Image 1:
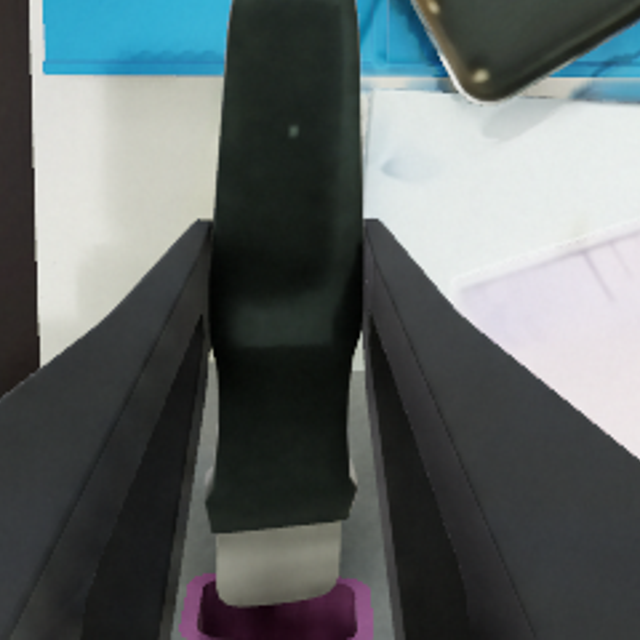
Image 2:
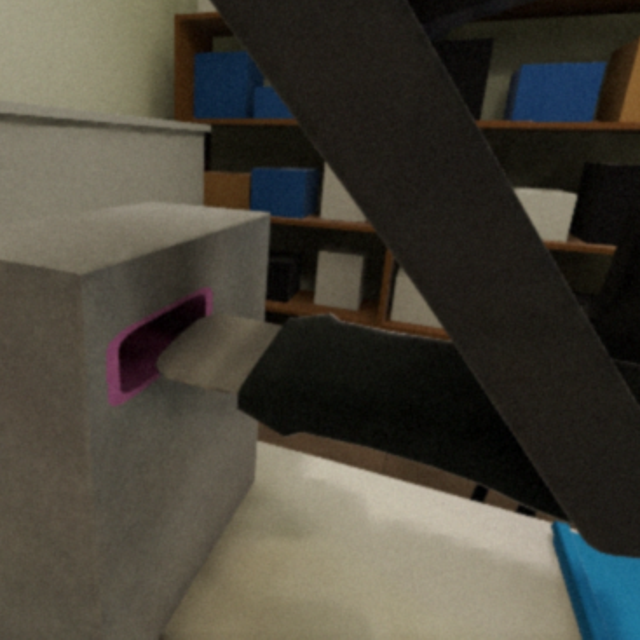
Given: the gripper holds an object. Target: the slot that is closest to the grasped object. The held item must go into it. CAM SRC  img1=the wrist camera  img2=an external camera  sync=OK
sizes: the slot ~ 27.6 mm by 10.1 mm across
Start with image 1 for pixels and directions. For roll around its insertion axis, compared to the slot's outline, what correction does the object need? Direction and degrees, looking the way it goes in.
Clockwise 8°

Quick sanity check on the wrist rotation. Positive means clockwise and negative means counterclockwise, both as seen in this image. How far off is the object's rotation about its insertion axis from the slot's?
-8°

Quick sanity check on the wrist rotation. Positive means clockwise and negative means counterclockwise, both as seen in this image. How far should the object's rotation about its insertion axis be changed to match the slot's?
8°

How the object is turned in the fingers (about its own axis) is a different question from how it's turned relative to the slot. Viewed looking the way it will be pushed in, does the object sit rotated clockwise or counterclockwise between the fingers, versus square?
counterclockwise

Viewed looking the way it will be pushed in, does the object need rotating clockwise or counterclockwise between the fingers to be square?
clockwise
